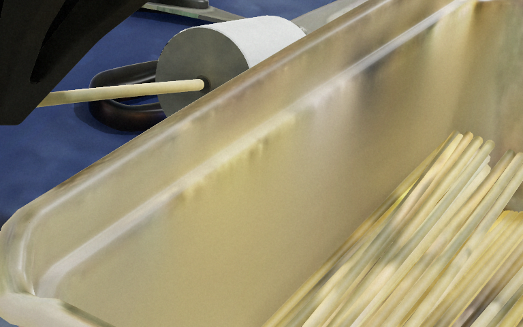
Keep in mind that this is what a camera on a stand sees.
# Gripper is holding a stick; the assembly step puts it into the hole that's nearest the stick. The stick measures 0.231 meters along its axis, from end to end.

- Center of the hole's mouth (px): (202,84)
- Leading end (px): (199,84)
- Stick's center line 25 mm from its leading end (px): (161,88)
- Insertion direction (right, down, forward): [0.48, -0.17, 0.86]
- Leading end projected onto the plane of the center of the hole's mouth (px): (203,83)
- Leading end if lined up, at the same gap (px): (198,85)
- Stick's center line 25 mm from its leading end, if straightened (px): (159,93)

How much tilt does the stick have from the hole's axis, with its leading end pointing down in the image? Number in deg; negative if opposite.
3

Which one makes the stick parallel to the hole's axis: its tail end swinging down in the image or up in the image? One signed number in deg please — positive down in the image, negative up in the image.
3

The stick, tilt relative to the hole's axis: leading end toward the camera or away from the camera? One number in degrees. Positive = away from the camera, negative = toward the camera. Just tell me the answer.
3

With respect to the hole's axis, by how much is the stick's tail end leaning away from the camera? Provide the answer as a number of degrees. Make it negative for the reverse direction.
-3
